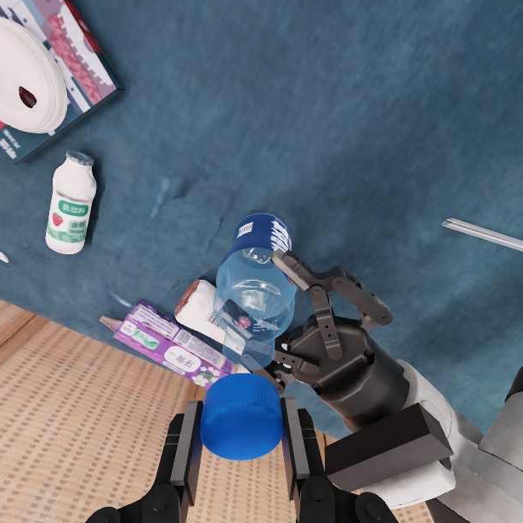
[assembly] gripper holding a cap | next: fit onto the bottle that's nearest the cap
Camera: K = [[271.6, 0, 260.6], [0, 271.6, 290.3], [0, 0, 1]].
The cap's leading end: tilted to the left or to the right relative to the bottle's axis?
left
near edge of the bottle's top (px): (250, 333)

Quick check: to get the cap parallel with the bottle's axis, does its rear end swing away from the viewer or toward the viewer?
away

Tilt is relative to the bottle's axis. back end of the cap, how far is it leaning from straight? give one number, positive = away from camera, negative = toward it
-9°
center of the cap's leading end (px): (242, 401)
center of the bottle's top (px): (248, 353)
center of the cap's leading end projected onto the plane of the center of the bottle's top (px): (247, 353)
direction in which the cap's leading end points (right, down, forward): [-0.05, -0.43, 0.90]
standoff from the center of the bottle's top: 34.6 mm
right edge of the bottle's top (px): (274, 356)
